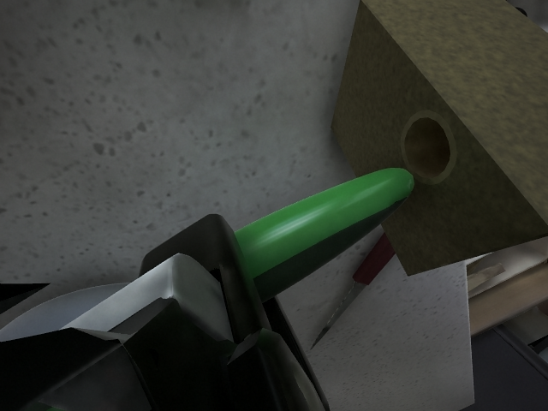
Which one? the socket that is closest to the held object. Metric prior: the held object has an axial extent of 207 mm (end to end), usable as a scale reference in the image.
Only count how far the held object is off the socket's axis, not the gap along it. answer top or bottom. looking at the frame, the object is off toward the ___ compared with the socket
bottom
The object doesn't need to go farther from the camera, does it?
No, it doesn't.
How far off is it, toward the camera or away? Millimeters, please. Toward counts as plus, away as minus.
-4.4 mm
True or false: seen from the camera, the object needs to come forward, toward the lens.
True
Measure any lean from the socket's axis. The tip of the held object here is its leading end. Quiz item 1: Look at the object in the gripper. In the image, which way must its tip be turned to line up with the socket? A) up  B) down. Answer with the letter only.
B
